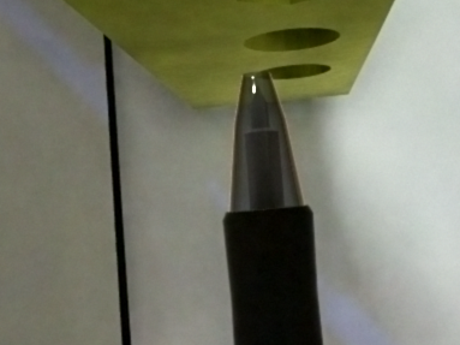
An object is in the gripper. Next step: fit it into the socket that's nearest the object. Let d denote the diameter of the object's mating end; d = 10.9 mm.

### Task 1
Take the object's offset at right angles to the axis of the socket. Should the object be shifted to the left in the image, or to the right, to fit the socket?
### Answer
It should be shifted to the right.

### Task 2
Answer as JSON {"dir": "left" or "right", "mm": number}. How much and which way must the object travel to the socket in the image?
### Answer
{"dir": "right", "mm": 5}

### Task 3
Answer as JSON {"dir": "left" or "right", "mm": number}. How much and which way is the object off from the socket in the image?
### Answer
{"dir": "left", "mm": 5}

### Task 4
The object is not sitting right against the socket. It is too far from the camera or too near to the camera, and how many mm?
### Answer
Too near to the camera, by 4 mm.

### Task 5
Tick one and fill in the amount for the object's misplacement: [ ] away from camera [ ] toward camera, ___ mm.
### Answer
Toward camera, 4 mm
